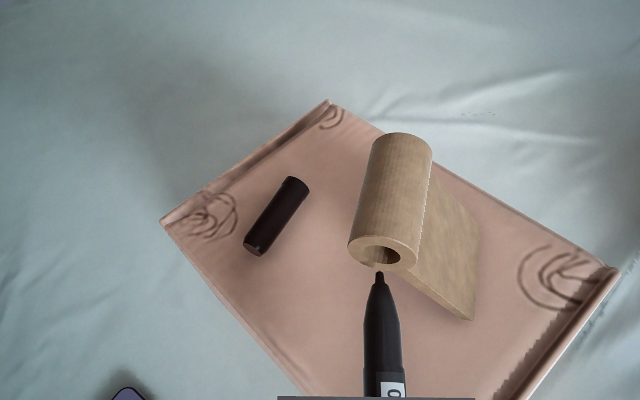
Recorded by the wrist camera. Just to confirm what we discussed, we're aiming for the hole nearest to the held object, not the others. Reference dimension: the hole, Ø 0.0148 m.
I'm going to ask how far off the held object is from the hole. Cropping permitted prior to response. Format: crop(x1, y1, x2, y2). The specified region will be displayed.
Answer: crop(250, 180, 470, 400)
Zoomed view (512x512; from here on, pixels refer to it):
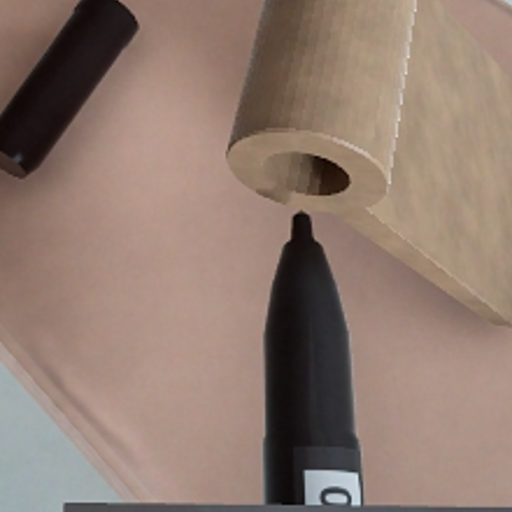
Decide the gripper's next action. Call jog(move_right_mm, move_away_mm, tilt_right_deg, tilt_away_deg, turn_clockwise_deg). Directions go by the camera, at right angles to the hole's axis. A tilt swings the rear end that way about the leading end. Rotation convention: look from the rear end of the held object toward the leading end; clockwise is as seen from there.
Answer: jog(-0.3, -6.7, -13, -3, 0)
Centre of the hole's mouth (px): (305, 174)
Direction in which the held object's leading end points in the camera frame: [0.03, -0.86, 0.50]
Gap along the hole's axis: 3 mm
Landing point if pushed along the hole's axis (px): (304, 192)
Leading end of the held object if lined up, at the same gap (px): (302, 192)
